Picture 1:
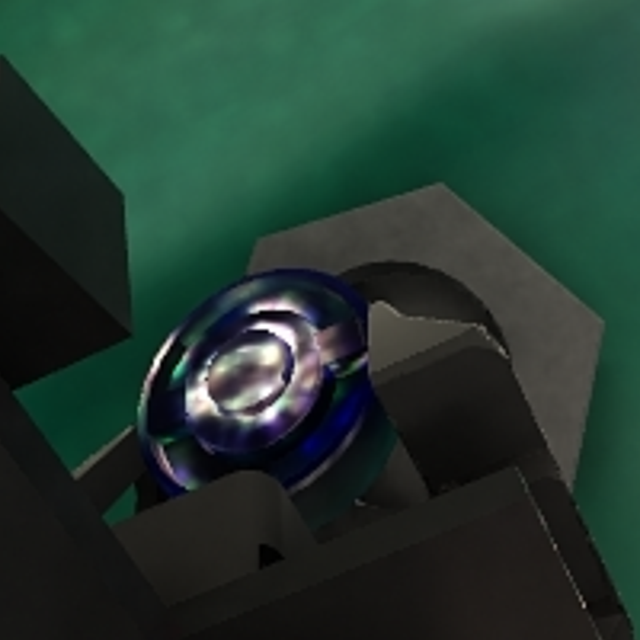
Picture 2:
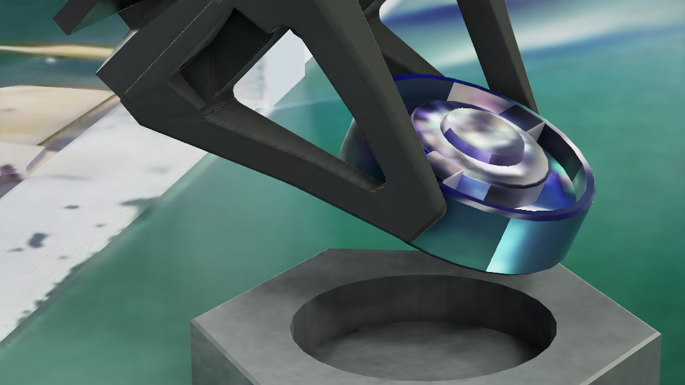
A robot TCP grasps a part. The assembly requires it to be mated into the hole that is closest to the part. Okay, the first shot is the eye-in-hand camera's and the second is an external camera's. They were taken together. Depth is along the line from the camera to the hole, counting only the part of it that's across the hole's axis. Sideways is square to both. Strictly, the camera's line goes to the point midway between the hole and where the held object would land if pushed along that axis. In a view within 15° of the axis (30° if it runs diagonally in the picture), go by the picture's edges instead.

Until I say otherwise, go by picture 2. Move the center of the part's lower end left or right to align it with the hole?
Left
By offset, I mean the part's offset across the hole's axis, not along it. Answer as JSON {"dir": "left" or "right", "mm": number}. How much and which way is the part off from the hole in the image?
{"dir": "right", "mm": 7.7}
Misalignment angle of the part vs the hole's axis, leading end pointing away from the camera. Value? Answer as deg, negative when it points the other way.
10
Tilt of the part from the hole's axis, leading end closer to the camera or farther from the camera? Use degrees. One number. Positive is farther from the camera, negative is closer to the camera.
10
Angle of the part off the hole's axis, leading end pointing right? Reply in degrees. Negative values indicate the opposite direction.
-21
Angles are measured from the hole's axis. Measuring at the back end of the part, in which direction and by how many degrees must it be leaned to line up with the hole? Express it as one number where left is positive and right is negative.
+21°
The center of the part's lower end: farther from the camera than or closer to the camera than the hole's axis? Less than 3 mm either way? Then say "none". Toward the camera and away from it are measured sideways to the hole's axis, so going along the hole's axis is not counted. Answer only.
Farther
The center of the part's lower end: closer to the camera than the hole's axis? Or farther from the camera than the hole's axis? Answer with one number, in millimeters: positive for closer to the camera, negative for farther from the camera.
-23.9
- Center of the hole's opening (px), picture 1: (388, 378)
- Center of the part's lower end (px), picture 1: (285, 413)
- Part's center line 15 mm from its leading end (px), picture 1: (260, 383)
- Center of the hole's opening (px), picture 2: (423, 325)
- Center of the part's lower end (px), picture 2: (453, 202)
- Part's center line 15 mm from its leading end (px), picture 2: (474, 155)
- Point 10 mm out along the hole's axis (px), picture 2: (423, 289)
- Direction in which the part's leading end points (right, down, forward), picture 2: [-0.34, 0.81, 0.48]
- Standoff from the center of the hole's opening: 24.5 mm
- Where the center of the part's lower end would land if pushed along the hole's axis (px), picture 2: (453, 289)
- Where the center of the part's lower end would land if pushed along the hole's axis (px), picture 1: (312, 423)
